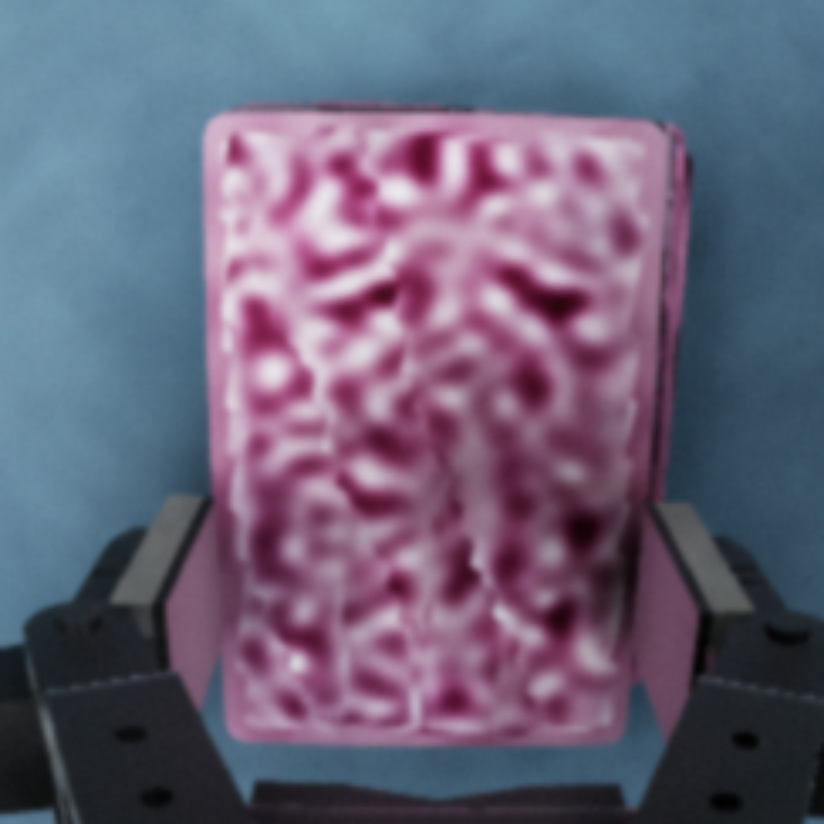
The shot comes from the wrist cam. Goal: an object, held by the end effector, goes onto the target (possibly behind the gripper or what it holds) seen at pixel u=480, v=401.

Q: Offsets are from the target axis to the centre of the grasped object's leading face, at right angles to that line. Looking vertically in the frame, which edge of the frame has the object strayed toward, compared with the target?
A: The bottom edge
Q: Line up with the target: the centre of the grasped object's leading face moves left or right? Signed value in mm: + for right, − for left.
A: 6.8
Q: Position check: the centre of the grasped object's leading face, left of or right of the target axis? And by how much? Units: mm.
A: left, 6.8 mm
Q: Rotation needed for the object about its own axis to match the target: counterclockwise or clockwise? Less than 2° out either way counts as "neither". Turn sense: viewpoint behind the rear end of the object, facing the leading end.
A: neither
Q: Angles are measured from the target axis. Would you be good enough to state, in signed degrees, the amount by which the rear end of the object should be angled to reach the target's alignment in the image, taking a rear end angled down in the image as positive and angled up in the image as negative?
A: -9°
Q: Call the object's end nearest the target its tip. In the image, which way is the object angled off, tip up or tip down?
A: Tip up
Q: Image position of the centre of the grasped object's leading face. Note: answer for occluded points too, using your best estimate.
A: [437, 440]
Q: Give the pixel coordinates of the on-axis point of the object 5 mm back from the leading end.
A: [438, 450]
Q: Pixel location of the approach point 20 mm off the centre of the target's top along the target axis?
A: [487, 414]
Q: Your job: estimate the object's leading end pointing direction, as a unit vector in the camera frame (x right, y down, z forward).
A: [-0.02, -0.24, 0.97]
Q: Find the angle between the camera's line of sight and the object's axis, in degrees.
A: 17°
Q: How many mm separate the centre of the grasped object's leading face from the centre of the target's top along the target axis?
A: Unclear when looking along the axis: roughly 12 to 31 mm. A look from the side would settle it.
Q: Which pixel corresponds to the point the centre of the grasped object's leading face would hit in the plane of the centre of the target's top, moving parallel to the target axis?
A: [436, 425]
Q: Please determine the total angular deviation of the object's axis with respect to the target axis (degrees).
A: 9°
